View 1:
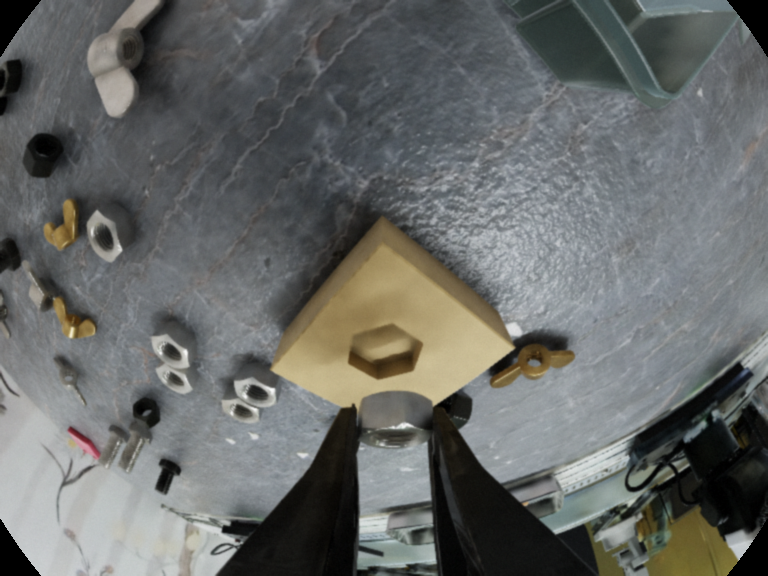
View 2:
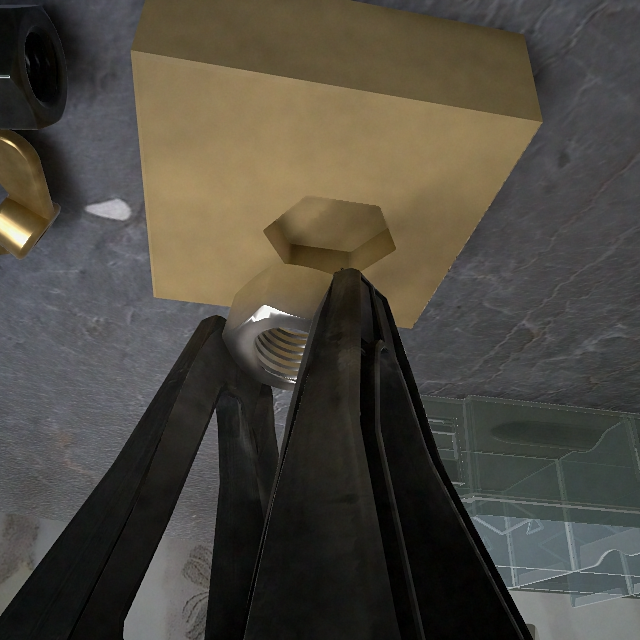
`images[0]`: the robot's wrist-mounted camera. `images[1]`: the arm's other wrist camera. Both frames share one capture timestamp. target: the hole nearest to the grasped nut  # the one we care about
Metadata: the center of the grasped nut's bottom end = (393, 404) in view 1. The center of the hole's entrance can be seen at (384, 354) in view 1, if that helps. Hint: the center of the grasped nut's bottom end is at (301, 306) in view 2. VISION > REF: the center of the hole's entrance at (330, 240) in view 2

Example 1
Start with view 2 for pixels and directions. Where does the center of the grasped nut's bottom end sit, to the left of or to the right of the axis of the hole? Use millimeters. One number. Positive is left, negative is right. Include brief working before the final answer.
Leading end at (301, 306), hole at (330, 240)
Gap along the axis ≈ 19.6 mm
Pushed straight in, it lands at (305, 230)
Its miss has a component of 25.4 px left
Scale that way ≈ 4.55 px/mm
Offset = 25.4 / 4.55 = 5.6 mm
Final answer: 5.6

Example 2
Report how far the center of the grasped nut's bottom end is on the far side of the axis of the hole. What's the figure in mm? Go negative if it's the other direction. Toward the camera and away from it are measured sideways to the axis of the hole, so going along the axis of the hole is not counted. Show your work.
View 2: leading end at (301, 306), hole at (330, 240)
View 1: leading end at (393, 404), hole at (384, 354)
Let g be the gap along the axis, d the offset away from view 2's camera, and s the offset to the right in view 2
s ≈ -5.6 mm
In view 2 it looks 13.4 mm out along the axis: 0.79 g + 0.61 d + 0.02 s = 13.4
In view 1 it looks 17.8 mm out along the axis: 0.7 g - 0.61 d - 0.38 s = 17.8
Solving: g = 19.6 mm, d = -3.2 mm
Final answer: -3.2

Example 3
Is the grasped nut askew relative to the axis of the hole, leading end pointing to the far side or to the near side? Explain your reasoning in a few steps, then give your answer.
If it were straight, the grasped nut would be seen about 58° from end-on
It's seen about 49° from end-on
Its rear end leans 58 - 49 = 9° to the near side, so its leading end points to the far side
Final answer: Far side

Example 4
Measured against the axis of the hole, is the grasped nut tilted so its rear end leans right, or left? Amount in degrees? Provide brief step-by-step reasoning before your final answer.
Leading end at (301, 306)
10 mm back along its center line: (292, 345)
If it were straight, that would be at (298, 350)
The difference has a component of 6.2 px left
At about 5.21 px/mm, that's 6.2 / 5.21 = 1.2 mm
Its rear end leans asin(1.2 / 10) = 7° that way, so its leading end points right
Final answer: Left, 7°
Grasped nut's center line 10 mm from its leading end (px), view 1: (395, 431)
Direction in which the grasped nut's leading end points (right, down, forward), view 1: [-0.02, -0.70, 0.72]
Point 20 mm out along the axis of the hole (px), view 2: (328, 317)
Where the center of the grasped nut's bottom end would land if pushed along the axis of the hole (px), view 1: (392, 364)
